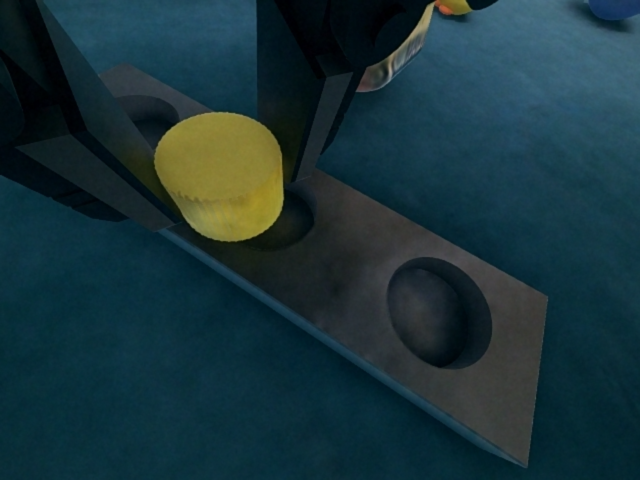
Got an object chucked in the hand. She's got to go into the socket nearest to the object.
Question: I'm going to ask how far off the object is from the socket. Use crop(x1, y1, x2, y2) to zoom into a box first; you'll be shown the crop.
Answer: crop(100, 70, 380, 350)
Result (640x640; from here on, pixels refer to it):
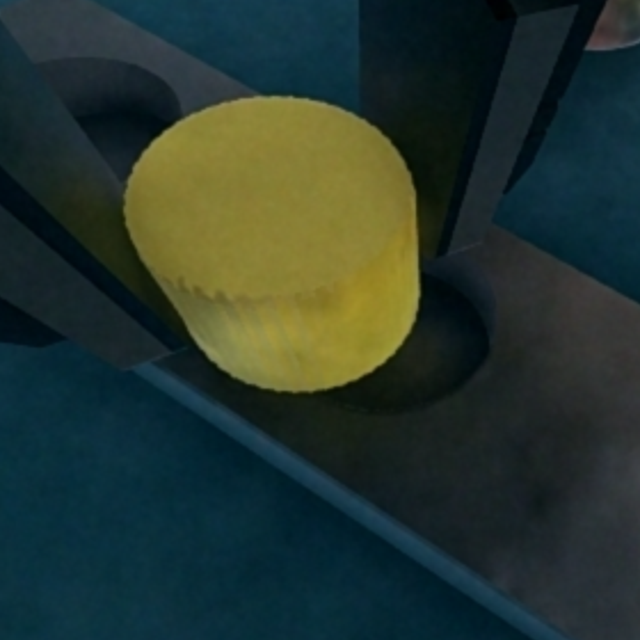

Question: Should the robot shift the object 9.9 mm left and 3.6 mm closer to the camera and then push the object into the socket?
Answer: Not yet. That move goes the wrong way. Shift the object 9.9 mm right and 3.6 mm closer to the camera. Then guide it straight in.
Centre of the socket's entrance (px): [386, 309]
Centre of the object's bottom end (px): [308, 294]
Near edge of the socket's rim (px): [410, 408]
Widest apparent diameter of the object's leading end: 231 px
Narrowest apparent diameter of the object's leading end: 181 px
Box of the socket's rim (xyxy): [268, 224, 497, 411]
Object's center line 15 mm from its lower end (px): [283, 215]
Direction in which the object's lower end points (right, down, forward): [-0.12, 0.44, 0.89]
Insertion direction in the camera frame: [-0.12, 0.45, 0.89]
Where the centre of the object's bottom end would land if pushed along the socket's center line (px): [310, 300]
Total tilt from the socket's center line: 0.3°
